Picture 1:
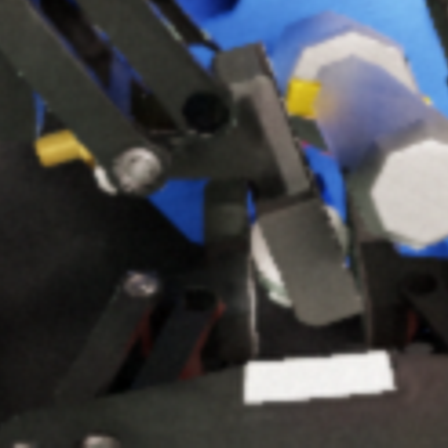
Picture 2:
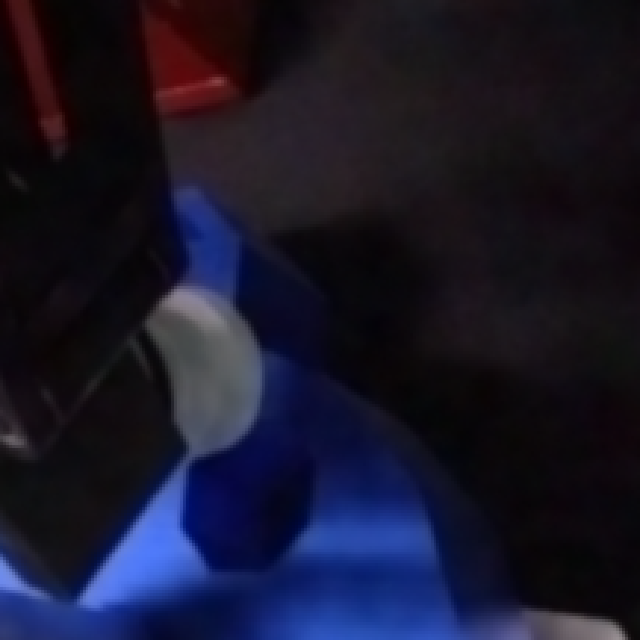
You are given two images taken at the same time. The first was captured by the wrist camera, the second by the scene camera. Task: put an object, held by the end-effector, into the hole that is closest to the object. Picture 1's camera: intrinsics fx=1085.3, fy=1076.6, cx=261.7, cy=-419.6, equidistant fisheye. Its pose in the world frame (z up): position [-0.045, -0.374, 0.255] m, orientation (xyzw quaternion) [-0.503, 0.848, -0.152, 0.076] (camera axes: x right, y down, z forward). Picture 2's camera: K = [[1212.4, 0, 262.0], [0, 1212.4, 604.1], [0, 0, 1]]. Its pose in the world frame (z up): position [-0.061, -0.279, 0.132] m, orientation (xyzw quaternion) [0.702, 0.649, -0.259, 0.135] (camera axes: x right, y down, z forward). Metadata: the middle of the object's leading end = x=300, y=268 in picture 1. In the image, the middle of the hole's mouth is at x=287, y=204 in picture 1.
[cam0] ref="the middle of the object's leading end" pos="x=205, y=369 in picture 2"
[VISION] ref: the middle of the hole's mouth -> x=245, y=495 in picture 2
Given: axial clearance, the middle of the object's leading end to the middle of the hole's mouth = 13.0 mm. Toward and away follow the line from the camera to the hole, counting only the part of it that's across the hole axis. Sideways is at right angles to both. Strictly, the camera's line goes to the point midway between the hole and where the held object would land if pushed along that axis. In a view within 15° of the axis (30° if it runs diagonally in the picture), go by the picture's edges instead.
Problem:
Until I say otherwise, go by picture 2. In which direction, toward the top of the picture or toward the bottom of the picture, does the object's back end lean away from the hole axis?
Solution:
down

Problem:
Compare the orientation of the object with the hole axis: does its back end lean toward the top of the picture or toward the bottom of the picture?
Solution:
down
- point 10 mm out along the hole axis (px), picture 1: x=289, y=214
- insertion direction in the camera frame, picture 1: [-0.02, 0.33, 0.94]
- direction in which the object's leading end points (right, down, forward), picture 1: [0.04, 0.72, 0.70]
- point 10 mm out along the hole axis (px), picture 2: x=196, y=476
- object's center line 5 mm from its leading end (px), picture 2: x=176, y=376
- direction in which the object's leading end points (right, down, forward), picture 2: [0.61, -0.30, 0.73]
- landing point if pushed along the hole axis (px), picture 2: x=268, y=402
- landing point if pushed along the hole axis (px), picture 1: x=297, y=251
